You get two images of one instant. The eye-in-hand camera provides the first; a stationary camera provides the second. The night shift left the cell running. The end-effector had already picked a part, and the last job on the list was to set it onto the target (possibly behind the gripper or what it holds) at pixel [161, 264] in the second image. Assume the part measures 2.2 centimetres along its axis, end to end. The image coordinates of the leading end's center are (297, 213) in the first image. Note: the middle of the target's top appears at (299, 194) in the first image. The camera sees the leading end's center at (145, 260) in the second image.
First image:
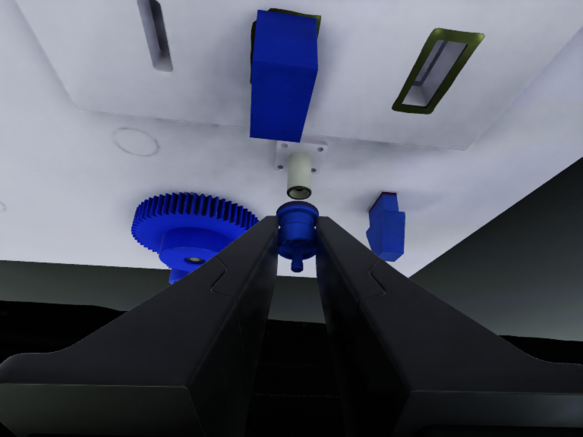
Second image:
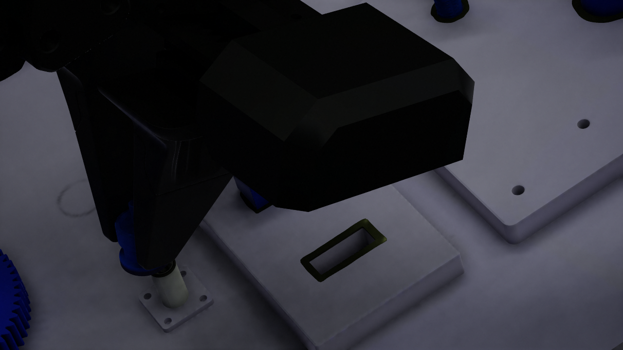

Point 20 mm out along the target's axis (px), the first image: (299, 248)
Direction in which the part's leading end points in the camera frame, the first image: [0.02, -0.79, 0.61]
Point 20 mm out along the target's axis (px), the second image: (142, 220)
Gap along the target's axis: 5 mm
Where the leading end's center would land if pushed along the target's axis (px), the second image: (150, 271)
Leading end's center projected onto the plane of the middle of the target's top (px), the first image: (297, 199)
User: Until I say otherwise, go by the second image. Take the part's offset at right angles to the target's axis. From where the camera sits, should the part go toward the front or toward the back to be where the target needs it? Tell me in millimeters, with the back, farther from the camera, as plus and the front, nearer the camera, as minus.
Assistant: +1 mm
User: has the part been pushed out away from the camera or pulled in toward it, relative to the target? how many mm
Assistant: pulled in toward the camera, 1 mm
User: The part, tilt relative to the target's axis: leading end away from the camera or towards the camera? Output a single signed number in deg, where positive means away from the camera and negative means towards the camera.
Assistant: -4
